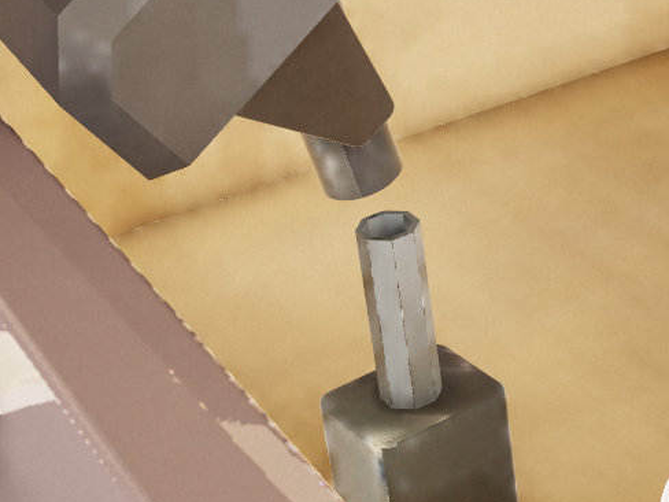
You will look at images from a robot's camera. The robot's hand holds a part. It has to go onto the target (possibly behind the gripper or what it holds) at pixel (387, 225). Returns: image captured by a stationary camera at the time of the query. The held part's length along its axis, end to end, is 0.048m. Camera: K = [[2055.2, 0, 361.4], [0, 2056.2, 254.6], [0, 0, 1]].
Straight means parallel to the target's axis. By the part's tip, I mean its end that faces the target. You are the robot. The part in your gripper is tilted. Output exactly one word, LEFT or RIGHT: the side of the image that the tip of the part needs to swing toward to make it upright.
LEFT

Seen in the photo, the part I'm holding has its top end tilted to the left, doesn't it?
Yes

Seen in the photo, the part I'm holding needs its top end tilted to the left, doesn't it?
No

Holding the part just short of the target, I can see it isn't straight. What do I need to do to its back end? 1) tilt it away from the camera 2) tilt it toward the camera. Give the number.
1

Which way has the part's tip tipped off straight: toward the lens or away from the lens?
Away from the lens, by 5°.

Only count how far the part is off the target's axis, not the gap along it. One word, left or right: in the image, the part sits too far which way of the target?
left

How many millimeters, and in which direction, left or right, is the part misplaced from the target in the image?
3.6 mm, left

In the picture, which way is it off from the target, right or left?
left

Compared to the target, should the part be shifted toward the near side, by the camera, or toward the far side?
Toward the near side, 9.3 mm.

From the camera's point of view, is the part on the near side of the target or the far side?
The far side.
